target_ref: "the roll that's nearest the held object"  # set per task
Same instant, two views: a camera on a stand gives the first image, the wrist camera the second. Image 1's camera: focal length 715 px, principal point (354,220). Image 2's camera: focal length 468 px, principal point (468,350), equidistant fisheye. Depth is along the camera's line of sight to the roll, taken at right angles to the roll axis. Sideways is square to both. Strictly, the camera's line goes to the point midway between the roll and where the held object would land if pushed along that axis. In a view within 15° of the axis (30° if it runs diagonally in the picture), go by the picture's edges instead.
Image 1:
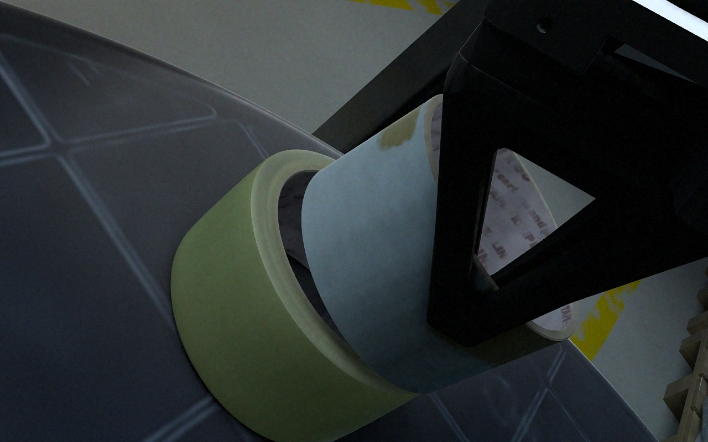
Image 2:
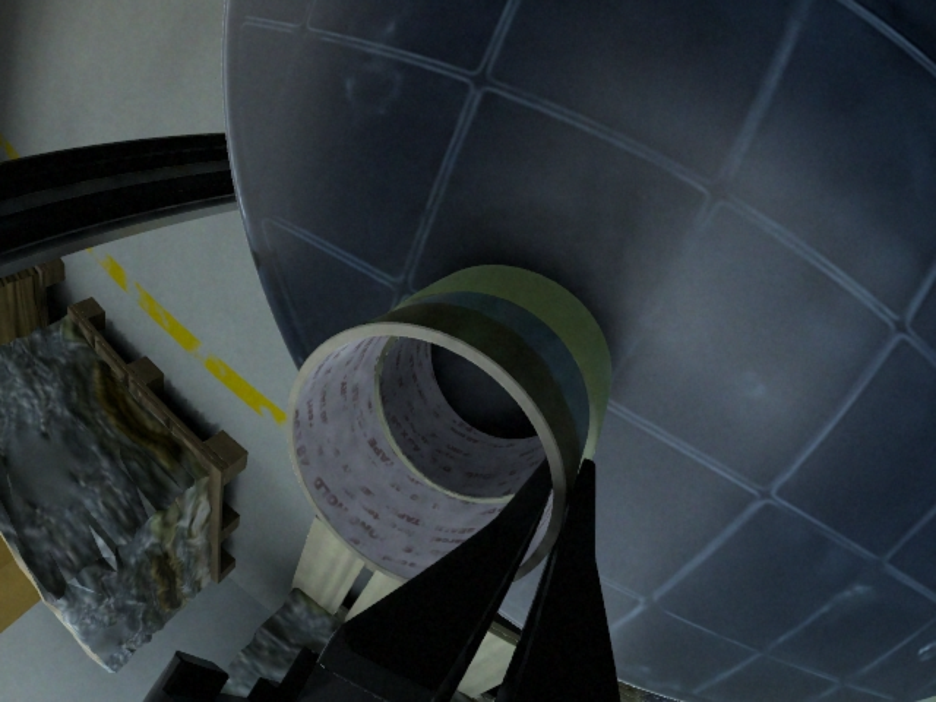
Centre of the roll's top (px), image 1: (363,262)
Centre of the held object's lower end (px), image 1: (387,273)
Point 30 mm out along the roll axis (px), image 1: (425,217)
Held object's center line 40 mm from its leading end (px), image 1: (484,223)
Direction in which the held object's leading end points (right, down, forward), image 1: [-0.75, 0.44, 0.50]
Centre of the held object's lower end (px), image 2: (469,410)
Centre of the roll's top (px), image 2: (466,418)
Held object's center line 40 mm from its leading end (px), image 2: (421,463)
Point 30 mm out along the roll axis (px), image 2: (432,463)
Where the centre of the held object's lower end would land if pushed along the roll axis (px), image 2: (475,403)
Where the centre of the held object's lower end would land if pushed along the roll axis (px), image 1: (376,281)
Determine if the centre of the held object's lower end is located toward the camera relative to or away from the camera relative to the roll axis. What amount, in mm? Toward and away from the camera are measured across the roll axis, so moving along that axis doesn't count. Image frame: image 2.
Toward, 8.1 mm
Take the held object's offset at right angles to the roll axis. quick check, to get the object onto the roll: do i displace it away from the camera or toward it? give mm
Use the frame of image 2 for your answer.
away from the camera, 8.1 mm
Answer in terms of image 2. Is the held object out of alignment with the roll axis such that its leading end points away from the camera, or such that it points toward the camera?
Away
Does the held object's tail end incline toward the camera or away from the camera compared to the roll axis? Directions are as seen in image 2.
Toward
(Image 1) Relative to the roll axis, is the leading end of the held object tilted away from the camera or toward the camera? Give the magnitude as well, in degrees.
Toward, 1°
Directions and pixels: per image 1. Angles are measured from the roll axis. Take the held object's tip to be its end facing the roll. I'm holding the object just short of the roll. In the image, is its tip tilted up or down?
Up
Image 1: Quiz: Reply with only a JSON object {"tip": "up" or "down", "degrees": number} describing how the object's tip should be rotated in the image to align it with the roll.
{"tip": "down", "degrees": 6}
